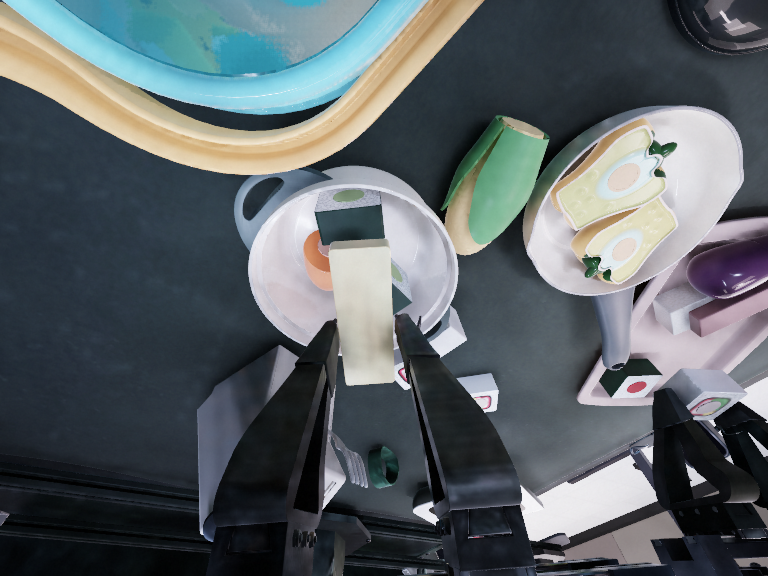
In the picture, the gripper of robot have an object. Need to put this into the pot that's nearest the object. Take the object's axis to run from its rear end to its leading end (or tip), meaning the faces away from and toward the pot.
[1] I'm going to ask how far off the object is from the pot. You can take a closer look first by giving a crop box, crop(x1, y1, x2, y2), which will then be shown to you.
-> crop(120, 10, 540, 430)
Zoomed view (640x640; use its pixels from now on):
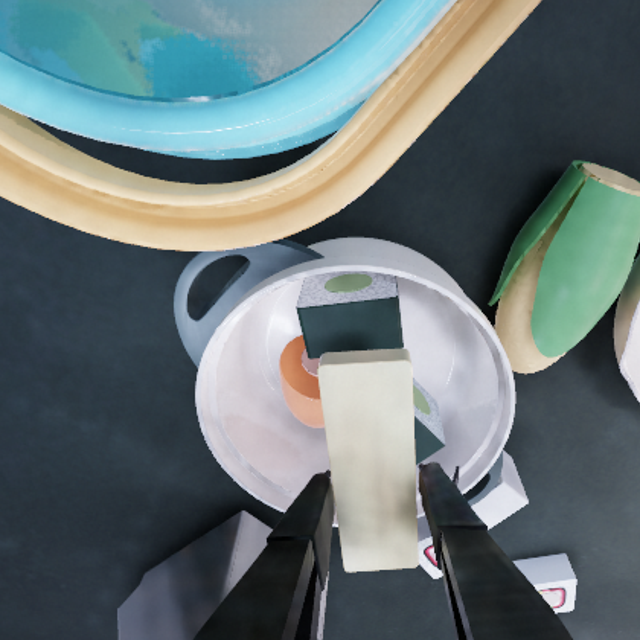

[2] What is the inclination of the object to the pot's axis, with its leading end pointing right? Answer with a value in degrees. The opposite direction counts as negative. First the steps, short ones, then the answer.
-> Leading end at x=374, y=461
10 mm back along its center line: x=374, y=480
If it were straight, that would be at x=374, y=483
The difference has a component of 0.5 px left
At about 3.32 px/mm, that's 0.5 / 3.32 = 0.2 mm
Its rear end leans asin(0.2 / 10) = 1° that way, so its leading end points right
So: +1

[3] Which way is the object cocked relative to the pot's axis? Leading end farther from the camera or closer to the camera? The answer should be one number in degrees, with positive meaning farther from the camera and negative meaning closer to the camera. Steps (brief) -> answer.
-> If it were straight, the object would be seen about 41° from end-on
It's seen about 33° from end-on
Its rear end leans 41 - 33 = 8° closer to the camera, so its leading end points farther from the camera
So: +8

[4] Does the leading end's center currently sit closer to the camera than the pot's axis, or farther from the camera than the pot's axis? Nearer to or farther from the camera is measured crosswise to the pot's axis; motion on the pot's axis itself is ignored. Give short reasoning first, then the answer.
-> Leading end at x=374, y=461, pot at x=359, y=421
Gap along the axis ≈ 28.2 mm
Pushed straight in, it lands at x=372, y=411
Its miss has a component of 10.4 px closer to the camera
Scale that way ≈ 2.21 px/mm
Offset = 10.4 / 2.21 = 4.7 mm
So: closer

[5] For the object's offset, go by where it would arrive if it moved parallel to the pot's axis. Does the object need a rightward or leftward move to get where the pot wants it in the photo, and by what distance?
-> Leftward, 4.9 mm

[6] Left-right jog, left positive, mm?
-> 4.9 mm

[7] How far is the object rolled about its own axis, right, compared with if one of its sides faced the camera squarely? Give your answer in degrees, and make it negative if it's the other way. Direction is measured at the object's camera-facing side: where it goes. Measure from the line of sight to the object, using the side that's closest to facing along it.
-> -4
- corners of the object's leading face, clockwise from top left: x=319, y=352, x=409, y=347, x=416, y=547, x=345, y=552
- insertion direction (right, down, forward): [-0.06, -0.59, 0.80]
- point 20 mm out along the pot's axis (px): x=359, y=456
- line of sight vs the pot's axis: 36 deg
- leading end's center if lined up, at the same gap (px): x=358, y=472
